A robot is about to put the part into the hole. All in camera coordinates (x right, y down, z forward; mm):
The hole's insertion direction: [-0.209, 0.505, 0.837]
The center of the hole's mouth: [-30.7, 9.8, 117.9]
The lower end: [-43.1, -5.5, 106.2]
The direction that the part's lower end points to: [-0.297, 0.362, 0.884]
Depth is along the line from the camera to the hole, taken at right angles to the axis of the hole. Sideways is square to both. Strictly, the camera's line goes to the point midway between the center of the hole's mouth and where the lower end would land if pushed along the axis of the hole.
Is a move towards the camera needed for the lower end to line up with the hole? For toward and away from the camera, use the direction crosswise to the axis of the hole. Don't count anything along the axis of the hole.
yes
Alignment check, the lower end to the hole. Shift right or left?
right
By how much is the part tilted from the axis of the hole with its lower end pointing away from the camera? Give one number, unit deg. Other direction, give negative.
10
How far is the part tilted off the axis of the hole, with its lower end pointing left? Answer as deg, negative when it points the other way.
3
